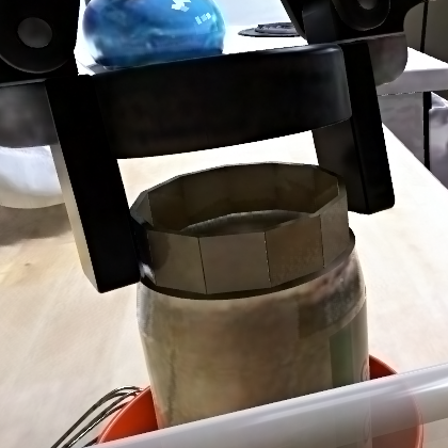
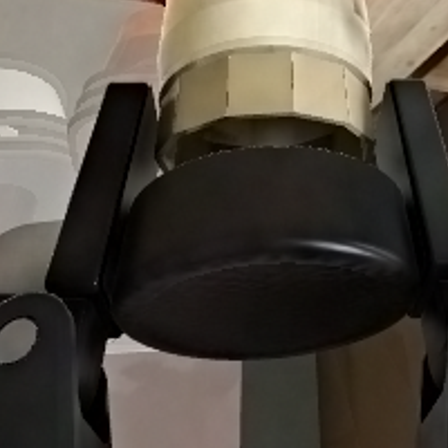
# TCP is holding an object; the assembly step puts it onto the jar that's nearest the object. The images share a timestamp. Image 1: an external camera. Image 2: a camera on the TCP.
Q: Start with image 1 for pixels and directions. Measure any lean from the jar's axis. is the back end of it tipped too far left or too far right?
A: left

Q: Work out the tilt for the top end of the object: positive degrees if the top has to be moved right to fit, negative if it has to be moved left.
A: +4°

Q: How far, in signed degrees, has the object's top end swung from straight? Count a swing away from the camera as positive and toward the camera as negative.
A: +8°

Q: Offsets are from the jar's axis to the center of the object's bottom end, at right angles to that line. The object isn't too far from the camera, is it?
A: Yes, it is.

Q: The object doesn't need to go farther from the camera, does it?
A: No, it doesn't.

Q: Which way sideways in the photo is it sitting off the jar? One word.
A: left
